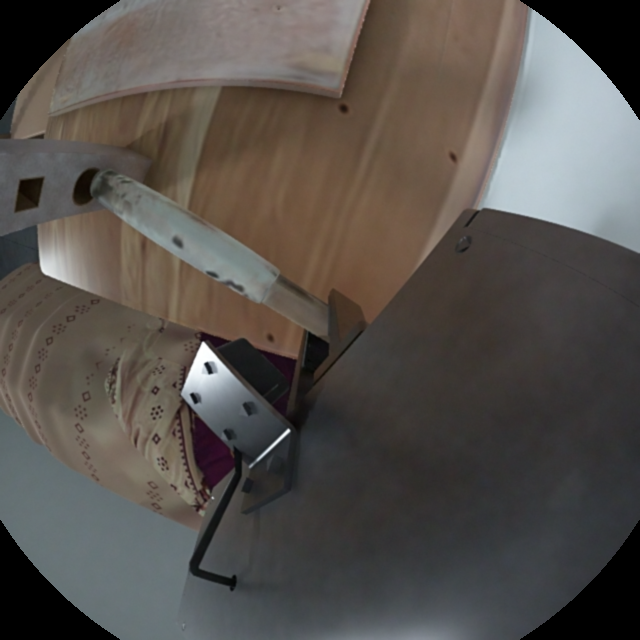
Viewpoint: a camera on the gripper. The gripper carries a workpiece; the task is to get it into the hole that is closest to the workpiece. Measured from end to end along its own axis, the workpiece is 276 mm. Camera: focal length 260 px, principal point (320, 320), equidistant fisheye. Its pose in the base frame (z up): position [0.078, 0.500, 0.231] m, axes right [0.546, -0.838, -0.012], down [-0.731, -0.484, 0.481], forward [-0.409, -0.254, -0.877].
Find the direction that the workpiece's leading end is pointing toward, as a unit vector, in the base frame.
[0.02, 1.00, -0.02]

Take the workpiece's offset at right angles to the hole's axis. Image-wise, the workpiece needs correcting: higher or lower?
Lower

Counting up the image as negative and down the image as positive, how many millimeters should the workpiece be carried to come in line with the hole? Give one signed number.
+7.5 mm

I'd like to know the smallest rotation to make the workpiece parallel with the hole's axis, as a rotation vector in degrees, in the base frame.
[1, 0, 1]

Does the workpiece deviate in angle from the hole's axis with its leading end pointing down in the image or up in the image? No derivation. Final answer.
up

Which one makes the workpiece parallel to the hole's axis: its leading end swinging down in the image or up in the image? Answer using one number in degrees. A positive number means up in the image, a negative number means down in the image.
-2

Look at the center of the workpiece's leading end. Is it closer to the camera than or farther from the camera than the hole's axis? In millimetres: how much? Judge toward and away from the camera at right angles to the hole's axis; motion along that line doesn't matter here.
5.6 mm farther

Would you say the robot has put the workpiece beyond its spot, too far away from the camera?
Yes

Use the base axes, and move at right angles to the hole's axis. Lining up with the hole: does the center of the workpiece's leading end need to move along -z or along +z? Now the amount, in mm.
8.1 mm +z

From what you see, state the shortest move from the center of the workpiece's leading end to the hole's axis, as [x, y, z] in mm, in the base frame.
[-4.6, 0.0, 8.1]

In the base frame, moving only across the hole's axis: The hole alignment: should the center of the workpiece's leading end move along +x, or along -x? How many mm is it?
4.6 mm -x
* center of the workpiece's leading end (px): (100, 181)
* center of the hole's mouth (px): (87, 186)
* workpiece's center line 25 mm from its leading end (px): (120, 194)
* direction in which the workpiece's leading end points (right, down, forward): [-0.82, -0.51, -0.24]
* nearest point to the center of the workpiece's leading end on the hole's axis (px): (91, 189)
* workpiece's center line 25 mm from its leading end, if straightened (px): (121, 193)
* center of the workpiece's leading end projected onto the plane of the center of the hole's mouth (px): (96, 179)
